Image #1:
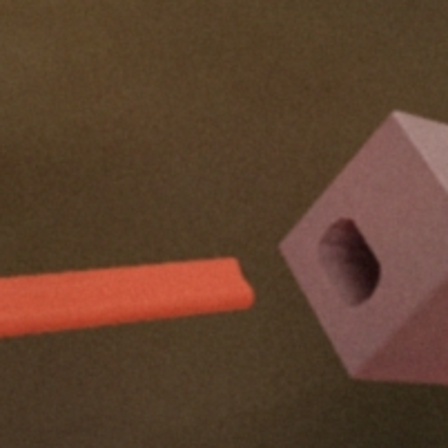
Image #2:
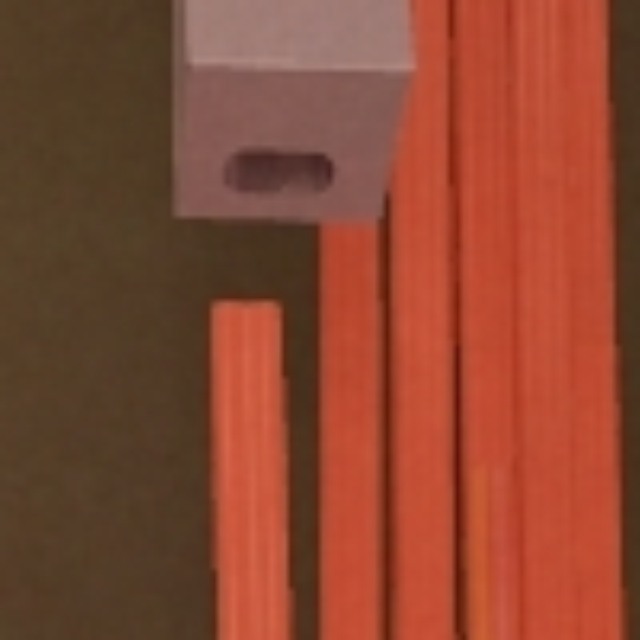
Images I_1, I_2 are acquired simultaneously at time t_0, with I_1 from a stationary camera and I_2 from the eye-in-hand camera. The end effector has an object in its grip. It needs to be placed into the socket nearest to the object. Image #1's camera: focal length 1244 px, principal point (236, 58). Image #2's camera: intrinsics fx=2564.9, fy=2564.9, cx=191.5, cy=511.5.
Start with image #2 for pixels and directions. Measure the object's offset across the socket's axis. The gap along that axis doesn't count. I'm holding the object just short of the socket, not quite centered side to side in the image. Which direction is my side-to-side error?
Leftward.

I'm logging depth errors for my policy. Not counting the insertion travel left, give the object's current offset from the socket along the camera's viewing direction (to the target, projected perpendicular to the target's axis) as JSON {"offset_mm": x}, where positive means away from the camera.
{"offset_mm": 8}

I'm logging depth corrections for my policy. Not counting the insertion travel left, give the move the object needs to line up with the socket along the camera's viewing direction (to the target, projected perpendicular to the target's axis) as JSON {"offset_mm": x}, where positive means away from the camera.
{"offset_mm": -8}

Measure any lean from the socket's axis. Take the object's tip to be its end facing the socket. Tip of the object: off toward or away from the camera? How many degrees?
Toward, 14°
